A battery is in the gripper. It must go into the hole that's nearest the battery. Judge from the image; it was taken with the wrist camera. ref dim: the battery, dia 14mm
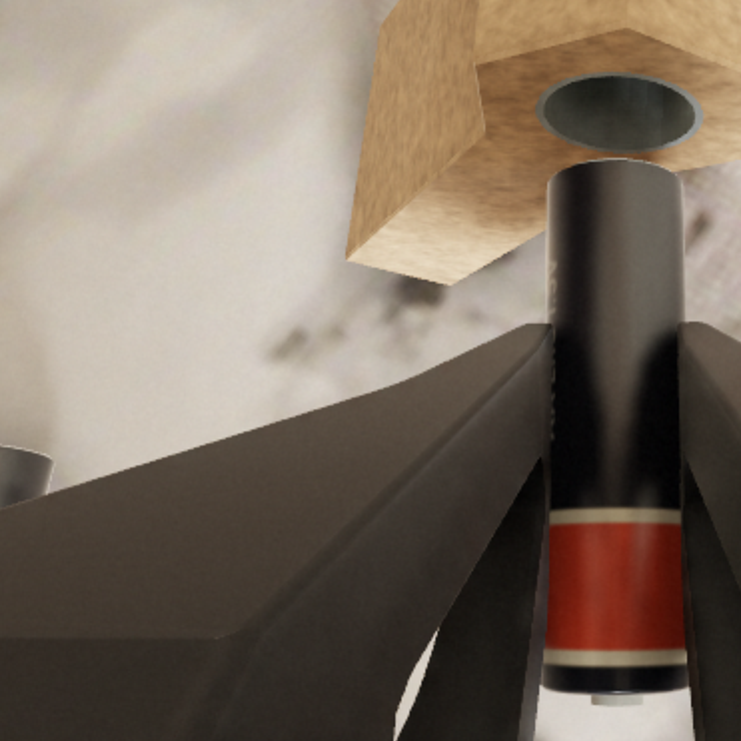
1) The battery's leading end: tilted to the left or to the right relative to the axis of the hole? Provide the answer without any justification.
Left
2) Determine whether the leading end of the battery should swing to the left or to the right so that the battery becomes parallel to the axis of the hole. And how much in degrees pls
3 degrees right
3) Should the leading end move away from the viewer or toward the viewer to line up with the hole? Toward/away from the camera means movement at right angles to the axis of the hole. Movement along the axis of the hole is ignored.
Toward
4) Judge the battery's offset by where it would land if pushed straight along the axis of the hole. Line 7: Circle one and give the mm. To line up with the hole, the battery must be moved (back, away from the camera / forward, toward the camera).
Forward, toward the camera, 5 mm
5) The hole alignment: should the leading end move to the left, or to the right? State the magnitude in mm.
0 mm
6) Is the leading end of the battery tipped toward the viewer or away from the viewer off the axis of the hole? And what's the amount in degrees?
4 degrees toward
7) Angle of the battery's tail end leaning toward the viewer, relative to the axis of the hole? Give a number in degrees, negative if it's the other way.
-4
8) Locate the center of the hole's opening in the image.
(619, 115)
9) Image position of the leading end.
(615, 181)
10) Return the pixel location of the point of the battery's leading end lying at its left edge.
(546, 181)
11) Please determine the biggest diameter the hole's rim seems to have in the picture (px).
153
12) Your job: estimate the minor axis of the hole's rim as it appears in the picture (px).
73
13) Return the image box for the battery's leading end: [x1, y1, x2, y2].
[547, 156, 683, 204]
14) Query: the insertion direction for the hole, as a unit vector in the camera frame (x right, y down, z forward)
[0.05, -0.93, 0.37]
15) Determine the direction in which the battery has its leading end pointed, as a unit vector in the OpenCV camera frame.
[0.00, -0.95, 0.30]
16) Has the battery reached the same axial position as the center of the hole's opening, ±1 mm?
No
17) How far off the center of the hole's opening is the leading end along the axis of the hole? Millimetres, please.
5 mm
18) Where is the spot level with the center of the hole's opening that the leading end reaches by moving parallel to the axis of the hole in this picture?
(617, 137)
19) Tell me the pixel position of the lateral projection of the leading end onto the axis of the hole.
(616, 161)
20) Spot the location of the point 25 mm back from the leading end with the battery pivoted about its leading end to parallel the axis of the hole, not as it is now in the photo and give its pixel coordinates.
(601, 420)
